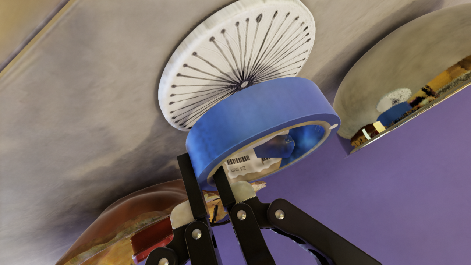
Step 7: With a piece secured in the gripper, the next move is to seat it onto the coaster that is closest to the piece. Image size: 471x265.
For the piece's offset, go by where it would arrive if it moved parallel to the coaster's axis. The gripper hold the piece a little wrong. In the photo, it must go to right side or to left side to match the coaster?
Right side
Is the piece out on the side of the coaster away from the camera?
Yes
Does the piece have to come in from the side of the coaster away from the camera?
Yes
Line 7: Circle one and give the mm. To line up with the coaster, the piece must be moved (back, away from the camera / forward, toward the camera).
Forward, toward the camera, 19.0 mm
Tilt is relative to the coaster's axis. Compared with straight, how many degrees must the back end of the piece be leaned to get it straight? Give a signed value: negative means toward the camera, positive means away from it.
+6°
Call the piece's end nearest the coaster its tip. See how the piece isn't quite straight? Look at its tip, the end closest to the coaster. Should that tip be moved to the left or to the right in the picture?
Left
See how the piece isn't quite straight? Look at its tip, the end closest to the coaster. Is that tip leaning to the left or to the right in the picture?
Right
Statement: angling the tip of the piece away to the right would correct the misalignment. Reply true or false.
false
